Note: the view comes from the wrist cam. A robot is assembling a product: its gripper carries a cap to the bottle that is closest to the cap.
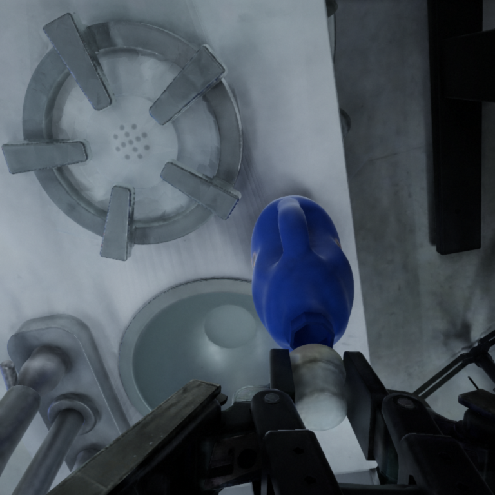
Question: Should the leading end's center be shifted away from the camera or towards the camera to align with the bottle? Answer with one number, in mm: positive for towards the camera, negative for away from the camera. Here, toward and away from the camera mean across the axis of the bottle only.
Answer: 3.8

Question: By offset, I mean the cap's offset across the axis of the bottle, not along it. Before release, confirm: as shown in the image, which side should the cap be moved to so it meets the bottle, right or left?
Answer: Right

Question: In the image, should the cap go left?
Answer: No

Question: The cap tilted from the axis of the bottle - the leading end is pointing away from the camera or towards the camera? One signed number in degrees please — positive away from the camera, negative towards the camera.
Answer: -1

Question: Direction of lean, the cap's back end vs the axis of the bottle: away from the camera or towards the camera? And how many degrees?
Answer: Away, 1 degree

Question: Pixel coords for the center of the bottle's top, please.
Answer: (312, 340)

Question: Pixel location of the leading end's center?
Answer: (312, 368)

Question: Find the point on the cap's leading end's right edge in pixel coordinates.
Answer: (343, 363)

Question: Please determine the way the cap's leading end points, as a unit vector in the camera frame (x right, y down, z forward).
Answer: [0.03, -0.40, 0.92]

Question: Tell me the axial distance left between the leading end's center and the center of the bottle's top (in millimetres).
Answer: 13.0 mm

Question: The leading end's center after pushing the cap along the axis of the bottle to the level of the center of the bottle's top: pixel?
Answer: (309, 348)

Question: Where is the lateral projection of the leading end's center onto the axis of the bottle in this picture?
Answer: (316, 359)
